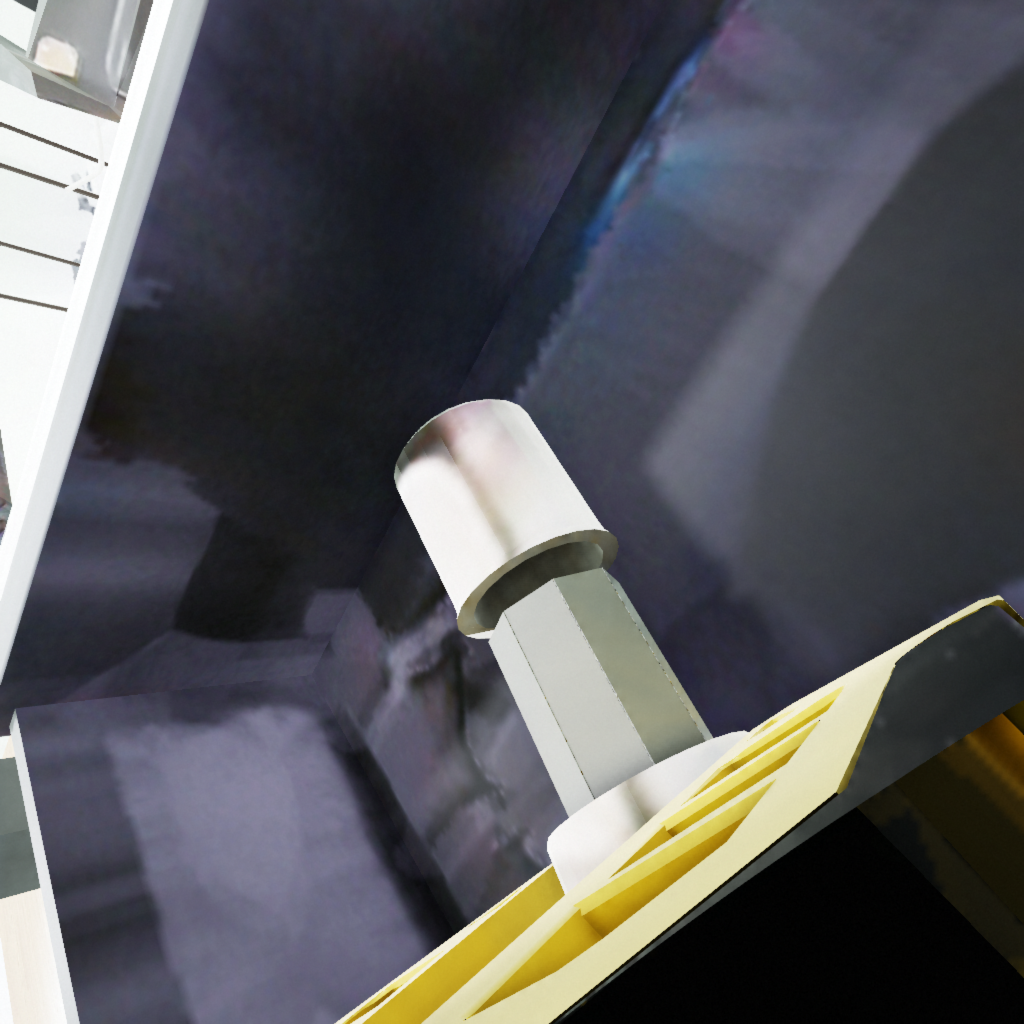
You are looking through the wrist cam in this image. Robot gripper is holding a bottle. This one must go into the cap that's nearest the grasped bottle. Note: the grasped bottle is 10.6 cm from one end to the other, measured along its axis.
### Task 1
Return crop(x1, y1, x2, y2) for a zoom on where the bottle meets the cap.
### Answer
crop(310, 470, 750, 910)
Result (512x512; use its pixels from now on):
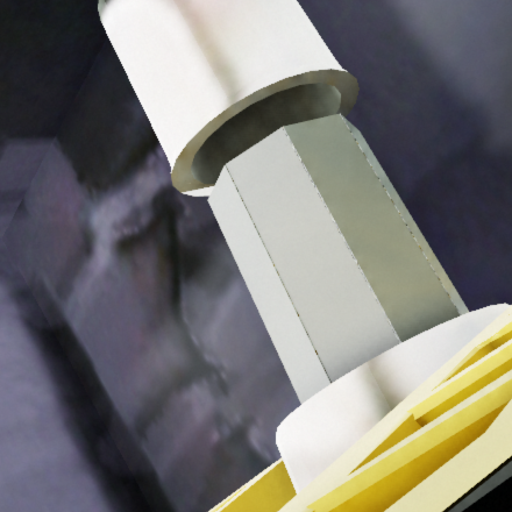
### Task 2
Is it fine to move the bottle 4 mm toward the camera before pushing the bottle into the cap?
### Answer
No. That move goes the wrong way. Swing the bottle's back end 3 degrees away from the camera, pivoting on its leading end. Move the bottle 4 mm away from the camera. Then slide it straight in.
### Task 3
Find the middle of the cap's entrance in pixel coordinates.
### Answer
[267, 136]
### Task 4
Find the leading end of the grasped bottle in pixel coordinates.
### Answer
[284, 164]
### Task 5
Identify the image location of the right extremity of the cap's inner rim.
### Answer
[341, 93]
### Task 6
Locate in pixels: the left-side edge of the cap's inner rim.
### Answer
[194, 178]
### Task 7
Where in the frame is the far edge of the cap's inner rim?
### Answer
[282, 161]
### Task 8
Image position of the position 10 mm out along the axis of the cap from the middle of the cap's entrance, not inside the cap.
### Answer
[311, 212]
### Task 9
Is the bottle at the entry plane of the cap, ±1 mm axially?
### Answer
No
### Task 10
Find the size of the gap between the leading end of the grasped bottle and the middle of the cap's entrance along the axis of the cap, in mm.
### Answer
5 mm
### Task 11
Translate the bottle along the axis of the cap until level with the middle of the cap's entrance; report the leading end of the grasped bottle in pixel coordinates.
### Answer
[260, 122]
